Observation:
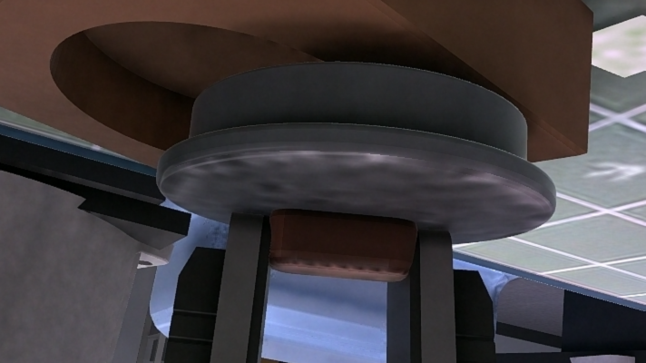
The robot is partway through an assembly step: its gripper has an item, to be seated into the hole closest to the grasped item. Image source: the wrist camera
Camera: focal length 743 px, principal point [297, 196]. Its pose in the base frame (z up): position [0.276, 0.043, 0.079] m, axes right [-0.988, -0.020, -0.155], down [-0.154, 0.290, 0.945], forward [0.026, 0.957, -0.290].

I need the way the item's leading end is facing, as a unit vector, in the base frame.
[0.07, -0.06, -1.00]
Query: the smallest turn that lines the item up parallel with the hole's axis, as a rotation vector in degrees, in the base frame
[4, 4, 0]
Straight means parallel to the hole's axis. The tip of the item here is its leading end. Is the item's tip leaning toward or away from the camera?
It's leaning toward the camera.
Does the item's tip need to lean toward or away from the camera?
It needs to lean away from the camera.
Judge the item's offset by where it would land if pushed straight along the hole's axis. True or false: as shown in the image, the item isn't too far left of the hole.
True
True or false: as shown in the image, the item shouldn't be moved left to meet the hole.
False
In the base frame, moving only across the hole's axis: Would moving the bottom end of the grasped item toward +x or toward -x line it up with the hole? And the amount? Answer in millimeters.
+x, 24 mm
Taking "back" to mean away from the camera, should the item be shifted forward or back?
back
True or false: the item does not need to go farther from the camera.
False
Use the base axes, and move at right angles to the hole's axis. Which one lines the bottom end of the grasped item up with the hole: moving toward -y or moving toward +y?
+y
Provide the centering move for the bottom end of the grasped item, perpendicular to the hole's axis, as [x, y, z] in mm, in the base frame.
[23.8, 14.4, 0.0]
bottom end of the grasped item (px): [356, 127]
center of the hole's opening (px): [222, 111]
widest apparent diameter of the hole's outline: 347 px
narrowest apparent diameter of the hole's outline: 133 px
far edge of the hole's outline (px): [224, 165]
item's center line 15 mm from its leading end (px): [350, 220]
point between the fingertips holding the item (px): [333, 280]
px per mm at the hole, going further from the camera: 2.2
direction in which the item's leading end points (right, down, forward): [0.09, -0.97, 0.23]
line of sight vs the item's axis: 71°
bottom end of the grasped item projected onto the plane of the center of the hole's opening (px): [360, 98]
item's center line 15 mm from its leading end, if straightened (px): [343, 218]
